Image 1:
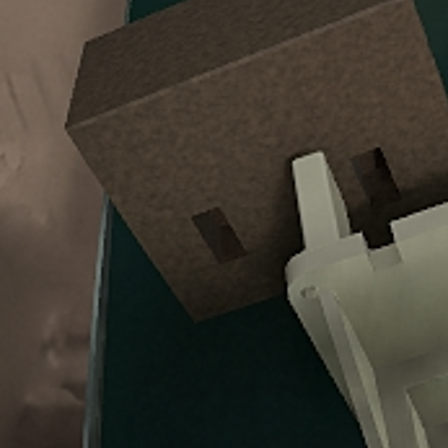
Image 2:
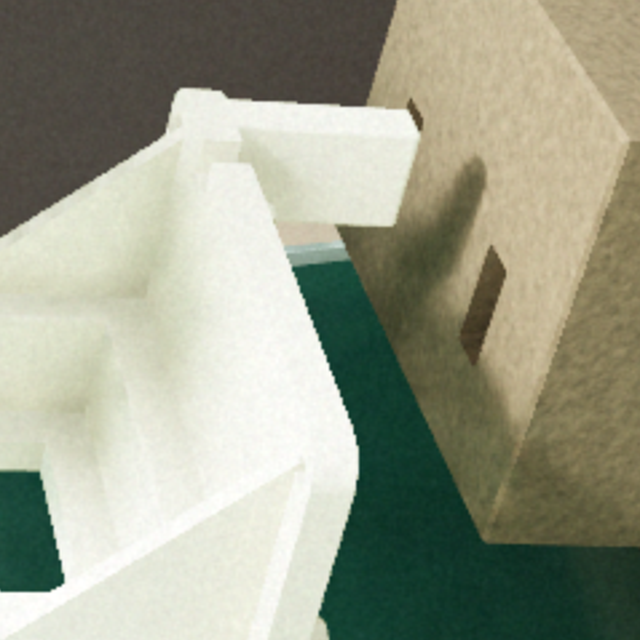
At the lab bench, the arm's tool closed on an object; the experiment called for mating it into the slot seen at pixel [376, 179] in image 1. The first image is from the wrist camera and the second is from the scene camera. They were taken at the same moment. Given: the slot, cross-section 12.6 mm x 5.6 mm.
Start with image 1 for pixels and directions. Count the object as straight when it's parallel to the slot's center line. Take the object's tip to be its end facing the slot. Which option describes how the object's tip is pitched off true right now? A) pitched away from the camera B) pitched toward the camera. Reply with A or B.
B
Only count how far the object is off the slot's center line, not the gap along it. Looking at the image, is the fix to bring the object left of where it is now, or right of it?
The fix is to bring it right.
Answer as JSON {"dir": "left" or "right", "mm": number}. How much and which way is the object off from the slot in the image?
{"dir": "left", "mm": 9.2}
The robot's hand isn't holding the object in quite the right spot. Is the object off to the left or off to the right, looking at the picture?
It's off to the left.
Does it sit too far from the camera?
No.
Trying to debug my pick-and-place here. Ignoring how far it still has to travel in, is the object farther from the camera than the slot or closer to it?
Closer
